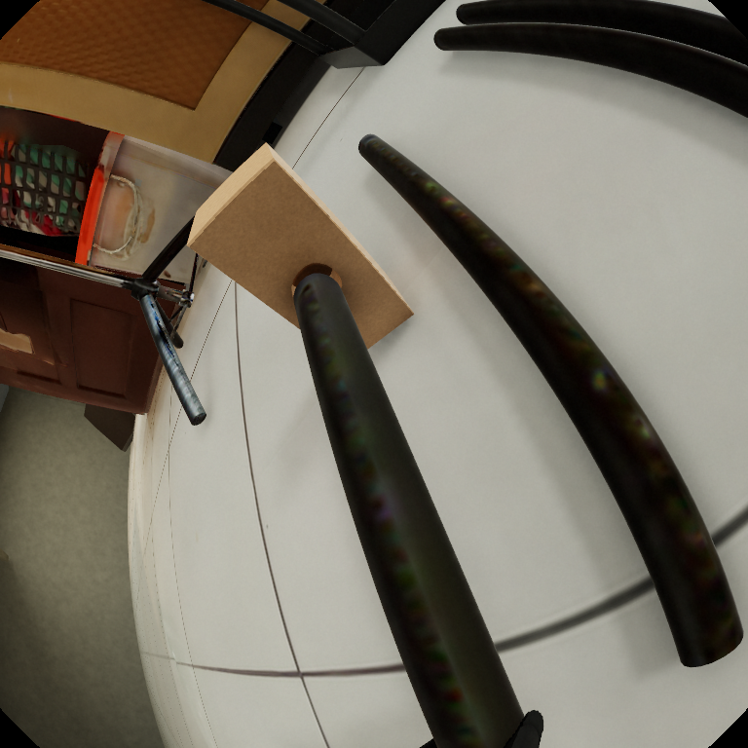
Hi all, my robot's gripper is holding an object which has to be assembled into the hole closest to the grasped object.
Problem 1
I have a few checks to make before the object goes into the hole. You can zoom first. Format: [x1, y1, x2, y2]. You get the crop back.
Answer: [240, 230, 430, 420]
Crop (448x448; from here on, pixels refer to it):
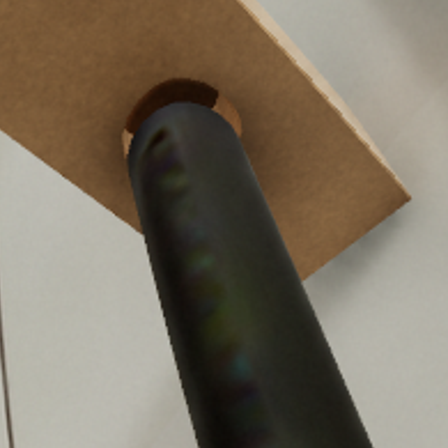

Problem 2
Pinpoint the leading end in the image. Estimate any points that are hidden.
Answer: (181, 153)

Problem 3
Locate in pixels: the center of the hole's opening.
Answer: (180, 133)

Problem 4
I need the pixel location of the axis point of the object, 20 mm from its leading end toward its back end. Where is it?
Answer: (208, 234)

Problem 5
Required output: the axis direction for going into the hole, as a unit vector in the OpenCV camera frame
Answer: [-0.33, -0.71, 0.63]

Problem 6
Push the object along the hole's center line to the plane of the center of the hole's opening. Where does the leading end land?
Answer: (180, 149)

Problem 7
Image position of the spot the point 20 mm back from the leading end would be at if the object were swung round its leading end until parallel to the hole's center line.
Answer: (212, 233)

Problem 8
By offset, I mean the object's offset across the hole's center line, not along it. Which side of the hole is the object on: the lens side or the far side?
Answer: the far side

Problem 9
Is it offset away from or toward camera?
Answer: Away

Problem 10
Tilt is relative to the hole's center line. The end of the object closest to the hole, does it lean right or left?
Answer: It leans right.
